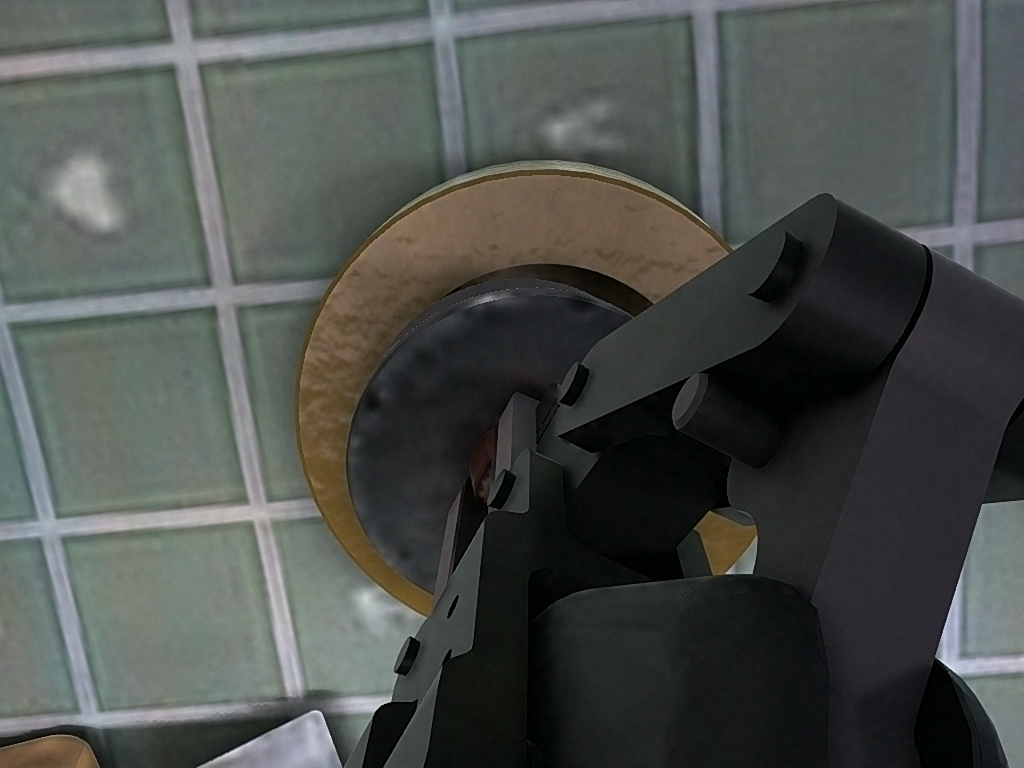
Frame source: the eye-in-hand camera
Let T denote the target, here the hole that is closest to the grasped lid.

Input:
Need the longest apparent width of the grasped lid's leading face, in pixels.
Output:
300 px
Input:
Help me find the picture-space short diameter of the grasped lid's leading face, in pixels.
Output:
267 px
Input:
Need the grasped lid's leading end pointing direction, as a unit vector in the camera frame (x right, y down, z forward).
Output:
[-0.13, -0.40, 0.91]
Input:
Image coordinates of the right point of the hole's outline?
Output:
(706, 429)
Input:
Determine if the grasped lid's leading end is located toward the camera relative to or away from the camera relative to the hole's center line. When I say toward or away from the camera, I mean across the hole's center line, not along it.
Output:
Toward
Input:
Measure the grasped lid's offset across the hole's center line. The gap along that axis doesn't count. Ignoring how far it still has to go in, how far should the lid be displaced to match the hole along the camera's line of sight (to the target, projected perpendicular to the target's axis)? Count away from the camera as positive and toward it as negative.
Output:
+2.7 mm
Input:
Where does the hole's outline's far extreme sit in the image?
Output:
(538, 572)
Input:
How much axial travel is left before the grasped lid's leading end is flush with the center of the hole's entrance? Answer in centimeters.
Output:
0.66 cm
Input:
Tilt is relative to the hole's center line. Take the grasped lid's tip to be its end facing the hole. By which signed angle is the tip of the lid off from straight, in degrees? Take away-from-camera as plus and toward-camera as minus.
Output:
-7°
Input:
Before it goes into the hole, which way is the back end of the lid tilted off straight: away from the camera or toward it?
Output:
The back end is tilted 7° away from the camera.
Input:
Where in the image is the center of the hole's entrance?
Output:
(543, 424)
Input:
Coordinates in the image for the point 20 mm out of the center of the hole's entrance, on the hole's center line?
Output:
(543, 461)
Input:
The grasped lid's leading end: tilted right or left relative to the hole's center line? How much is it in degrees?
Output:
Left, 9°
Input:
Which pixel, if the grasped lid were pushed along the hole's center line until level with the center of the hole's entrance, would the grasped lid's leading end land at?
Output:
(515, 410)
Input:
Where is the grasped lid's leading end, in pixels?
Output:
(514, 421)
